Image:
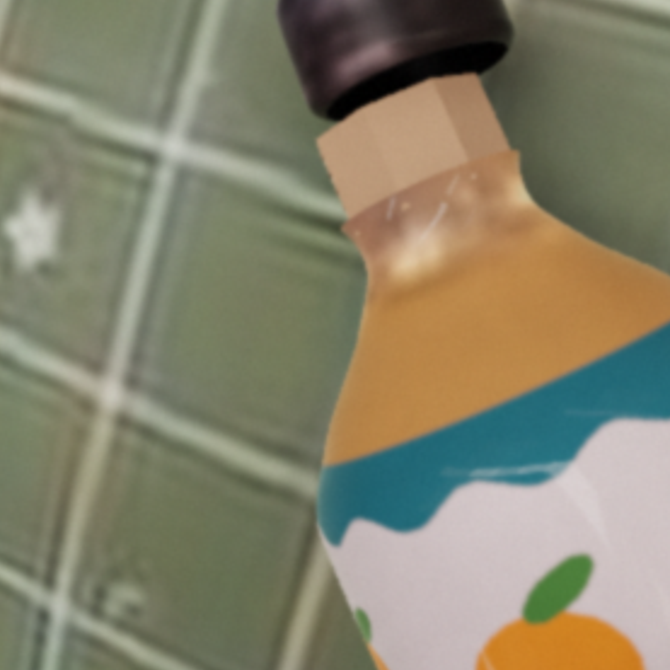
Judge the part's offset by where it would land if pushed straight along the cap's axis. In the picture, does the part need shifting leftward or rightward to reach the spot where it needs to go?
It needs shifting rightward.
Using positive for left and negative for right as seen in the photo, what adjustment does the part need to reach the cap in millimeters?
-4.2 mm
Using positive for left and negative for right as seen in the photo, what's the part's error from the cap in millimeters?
+4.2 mm
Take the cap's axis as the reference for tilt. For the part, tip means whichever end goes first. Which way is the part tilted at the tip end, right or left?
Left
